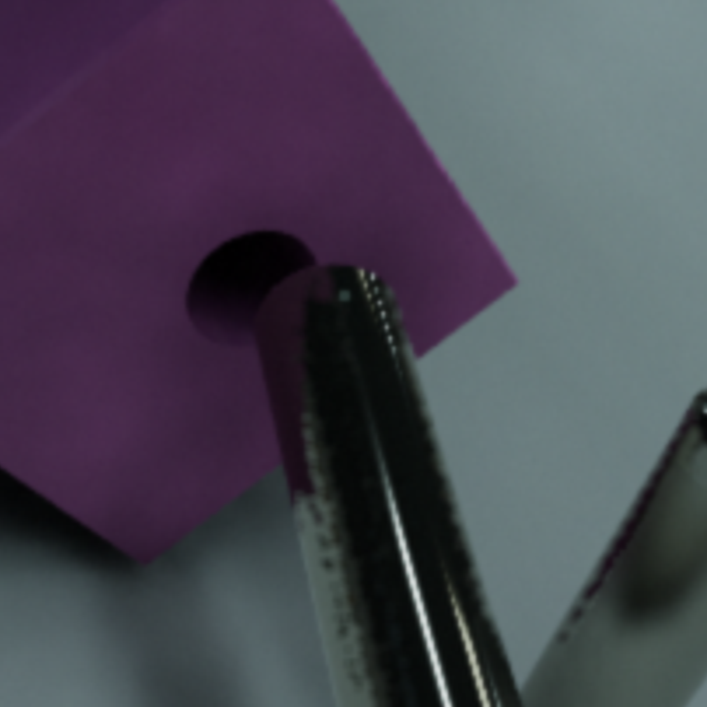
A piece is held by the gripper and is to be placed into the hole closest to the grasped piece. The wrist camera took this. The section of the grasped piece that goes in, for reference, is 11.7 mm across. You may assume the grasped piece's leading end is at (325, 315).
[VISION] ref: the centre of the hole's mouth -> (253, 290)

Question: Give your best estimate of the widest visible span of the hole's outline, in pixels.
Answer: 139
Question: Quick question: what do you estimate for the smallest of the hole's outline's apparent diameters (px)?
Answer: 107
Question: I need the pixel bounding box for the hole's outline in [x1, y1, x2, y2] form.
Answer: [186, 230, 318, 346]
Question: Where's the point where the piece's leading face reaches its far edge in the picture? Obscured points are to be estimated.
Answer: (352, 362)
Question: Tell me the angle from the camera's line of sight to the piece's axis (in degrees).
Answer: 42
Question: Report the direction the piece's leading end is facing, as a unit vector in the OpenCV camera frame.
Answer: [-0.25, -0.79, 0.56]
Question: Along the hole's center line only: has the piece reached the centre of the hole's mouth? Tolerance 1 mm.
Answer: No
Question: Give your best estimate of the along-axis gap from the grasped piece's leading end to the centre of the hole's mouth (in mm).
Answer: 14.0
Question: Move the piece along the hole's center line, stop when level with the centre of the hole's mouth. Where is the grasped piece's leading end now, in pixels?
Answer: (261, 214)
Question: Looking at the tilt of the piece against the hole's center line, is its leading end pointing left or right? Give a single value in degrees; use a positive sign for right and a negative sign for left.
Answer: 12
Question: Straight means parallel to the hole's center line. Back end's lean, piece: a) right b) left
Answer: b
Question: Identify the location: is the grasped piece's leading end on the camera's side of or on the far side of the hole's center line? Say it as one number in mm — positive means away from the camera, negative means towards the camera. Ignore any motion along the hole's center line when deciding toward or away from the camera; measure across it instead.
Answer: -6.6
